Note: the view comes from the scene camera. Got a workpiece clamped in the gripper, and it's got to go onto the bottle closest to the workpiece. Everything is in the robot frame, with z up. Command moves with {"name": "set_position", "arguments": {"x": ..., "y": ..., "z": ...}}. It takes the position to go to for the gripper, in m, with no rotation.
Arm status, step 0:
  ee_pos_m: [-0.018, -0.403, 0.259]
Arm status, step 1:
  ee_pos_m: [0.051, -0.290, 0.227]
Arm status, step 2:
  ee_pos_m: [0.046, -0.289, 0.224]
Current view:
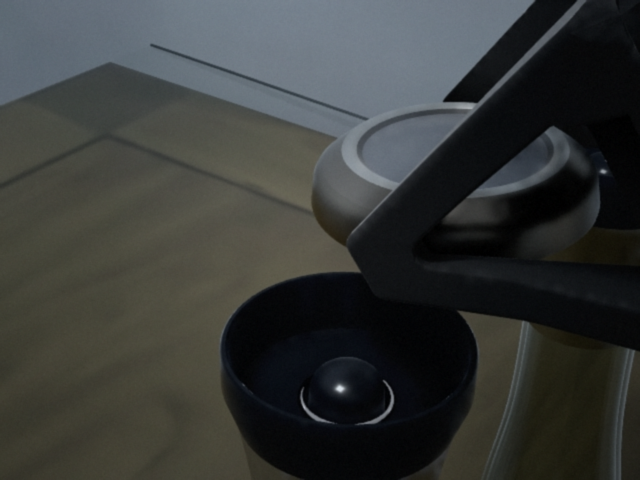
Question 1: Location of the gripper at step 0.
[-0.018, -0.403, 0.259]
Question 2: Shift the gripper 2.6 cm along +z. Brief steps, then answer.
Now at [0.046, -0.289, 0.224]
Move by [0.000, 0.000, 0.026]
x: 0.046 + 0.000 = 0.046
y: -0.289 + 0.000 = -0.289
z: 0.224 + 0.026 = 0.250
=> {"name": "set_position", "arguments": {"x": 0.046, "y": -0.289, "z": 0.250}}
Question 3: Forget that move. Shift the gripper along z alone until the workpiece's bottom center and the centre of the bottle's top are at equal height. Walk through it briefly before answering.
Now at [0.046, -0.289, 0.224]
Move by [0.000, 0.000, -0.030]
x: 0.046 + 0.000 = 0.046
y: -0.289 + 0.000 = -0.289
z: 0.224 - 0.030 = 0.194
=> {"name": "set_position", "arguments": {"x": 0.046, "y": -0.289, "z": 0.194}}
